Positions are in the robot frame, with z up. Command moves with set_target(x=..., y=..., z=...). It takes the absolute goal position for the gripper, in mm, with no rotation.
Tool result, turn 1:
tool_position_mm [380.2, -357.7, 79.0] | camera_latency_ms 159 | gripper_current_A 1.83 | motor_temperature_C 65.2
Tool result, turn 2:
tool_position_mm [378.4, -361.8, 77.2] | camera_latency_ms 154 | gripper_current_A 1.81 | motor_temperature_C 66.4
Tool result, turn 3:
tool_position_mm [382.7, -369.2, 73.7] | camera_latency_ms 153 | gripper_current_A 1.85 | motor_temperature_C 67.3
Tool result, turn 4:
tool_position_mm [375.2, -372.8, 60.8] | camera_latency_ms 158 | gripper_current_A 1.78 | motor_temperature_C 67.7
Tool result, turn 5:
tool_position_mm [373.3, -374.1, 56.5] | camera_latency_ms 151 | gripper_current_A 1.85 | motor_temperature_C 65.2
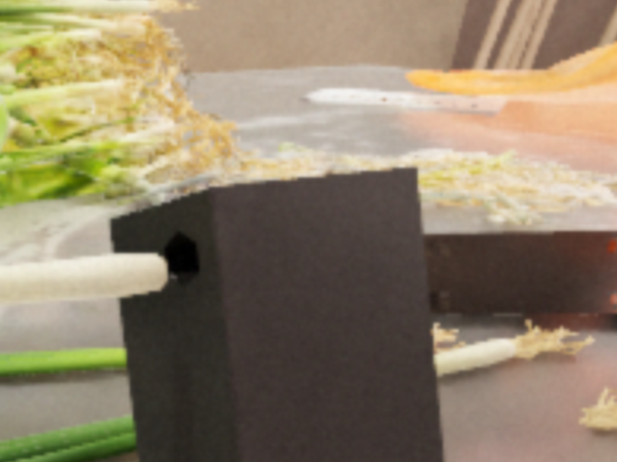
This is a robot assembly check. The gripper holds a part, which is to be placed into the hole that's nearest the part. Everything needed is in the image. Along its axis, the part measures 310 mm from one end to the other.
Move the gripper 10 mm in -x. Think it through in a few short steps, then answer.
Now at [373.3, -374.1, 56.5]
Move by [-10.0, 0.0, 0.0]
x: 373.3 - 10.0 = 363.3
y: -374.1 + 0.0 = -374.1
z: 56.5 + 0.0 = 56.5
Final answer: set_target(x=363.3, y=-374.1, z=56.5)

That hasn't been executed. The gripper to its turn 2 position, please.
set_target(x=378.4, y=-361.8, z=77.2)

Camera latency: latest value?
151 ms
